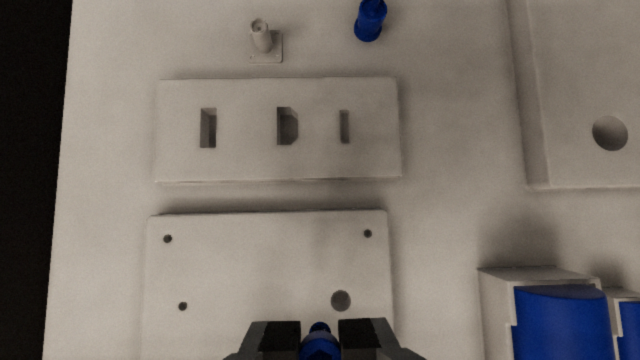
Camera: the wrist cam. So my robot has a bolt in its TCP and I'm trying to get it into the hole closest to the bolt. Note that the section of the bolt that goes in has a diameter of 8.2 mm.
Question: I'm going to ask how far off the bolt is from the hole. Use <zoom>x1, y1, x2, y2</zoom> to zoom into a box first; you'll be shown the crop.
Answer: <zoom>270, 250, 380, 360</zoom>
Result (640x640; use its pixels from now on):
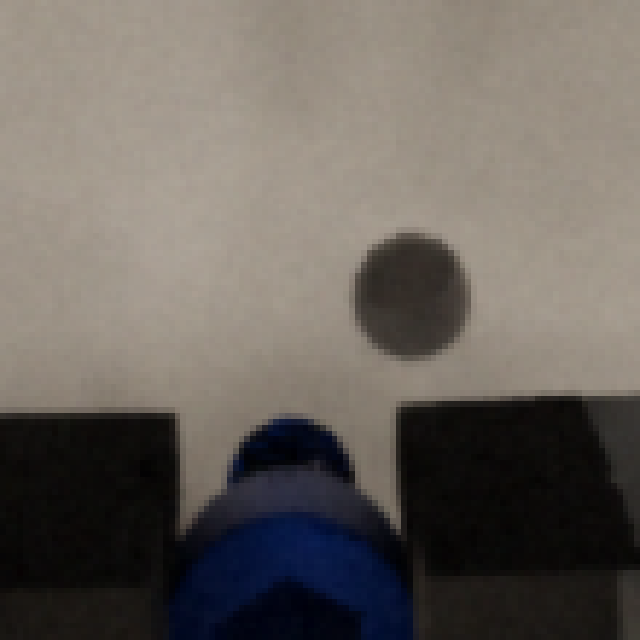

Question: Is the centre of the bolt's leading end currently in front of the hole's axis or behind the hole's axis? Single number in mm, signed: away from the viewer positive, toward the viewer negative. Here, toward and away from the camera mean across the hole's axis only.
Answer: 4.0

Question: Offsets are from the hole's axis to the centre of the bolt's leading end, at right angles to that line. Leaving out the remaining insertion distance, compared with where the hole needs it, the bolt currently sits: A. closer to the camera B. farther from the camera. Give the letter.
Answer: B

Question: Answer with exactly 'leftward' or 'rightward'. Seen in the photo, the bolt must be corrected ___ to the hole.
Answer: rightward

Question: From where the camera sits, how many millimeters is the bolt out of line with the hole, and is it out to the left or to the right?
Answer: 10.4 mm, to the left

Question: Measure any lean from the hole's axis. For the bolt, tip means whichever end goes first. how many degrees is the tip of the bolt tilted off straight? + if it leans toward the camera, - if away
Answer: -9.5°

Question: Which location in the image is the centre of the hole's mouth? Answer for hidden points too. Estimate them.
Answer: (412,296)

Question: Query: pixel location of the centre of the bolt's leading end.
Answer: (290,486)

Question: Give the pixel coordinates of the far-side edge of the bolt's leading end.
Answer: (301,558)

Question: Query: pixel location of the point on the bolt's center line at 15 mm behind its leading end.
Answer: (291,570)

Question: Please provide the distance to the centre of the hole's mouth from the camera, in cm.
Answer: 12.7 cm

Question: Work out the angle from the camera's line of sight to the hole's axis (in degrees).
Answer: 19.6

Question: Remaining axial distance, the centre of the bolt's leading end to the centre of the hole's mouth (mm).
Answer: 17.6 mm
